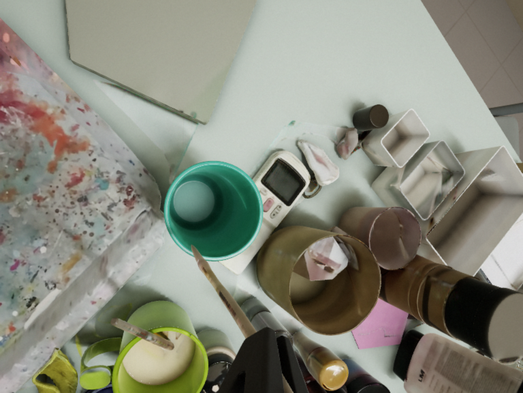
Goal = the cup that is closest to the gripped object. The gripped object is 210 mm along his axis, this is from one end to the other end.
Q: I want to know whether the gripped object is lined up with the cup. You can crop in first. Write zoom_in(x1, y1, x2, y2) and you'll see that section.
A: zoom_in(30, 133, 290, 393)
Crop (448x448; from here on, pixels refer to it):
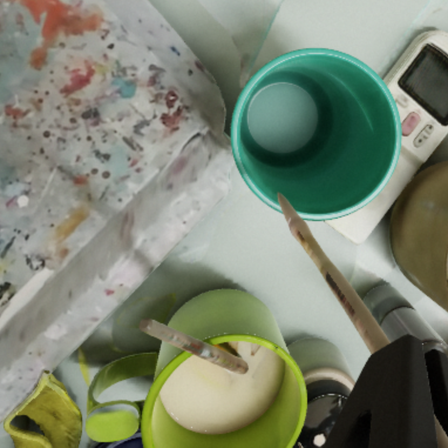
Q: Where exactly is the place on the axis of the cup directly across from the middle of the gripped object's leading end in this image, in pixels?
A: (325,138)
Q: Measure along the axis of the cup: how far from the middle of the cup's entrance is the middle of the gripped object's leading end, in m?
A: Hard to tell from nearly end-on: roughly 0.000 to 0.021 m. A look from the side would settle it.
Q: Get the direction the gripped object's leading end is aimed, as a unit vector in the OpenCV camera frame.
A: [-0.31, -0.08, 0.95]
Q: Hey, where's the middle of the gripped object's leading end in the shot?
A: (281,195)
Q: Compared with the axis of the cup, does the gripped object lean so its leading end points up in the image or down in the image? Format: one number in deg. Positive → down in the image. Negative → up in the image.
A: -1
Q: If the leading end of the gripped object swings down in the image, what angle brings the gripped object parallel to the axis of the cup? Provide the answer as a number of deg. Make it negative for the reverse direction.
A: 1
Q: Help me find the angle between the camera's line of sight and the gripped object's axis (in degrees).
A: 15
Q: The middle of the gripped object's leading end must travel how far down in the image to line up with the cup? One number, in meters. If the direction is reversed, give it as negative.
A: -0.026
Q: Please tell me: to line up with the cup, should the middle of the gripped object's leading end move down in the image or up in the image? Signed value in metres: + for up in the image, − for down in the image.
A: 0.026
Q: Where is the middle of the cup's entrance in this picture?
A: (320,135)
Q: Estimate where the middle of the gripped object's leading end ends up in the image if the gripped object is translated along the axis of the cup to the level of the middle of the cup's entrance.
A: (277,190)
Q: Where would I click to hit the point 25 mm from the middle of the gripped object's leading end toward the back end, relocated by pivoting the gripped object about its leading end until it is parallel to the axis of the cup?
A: (288,207)
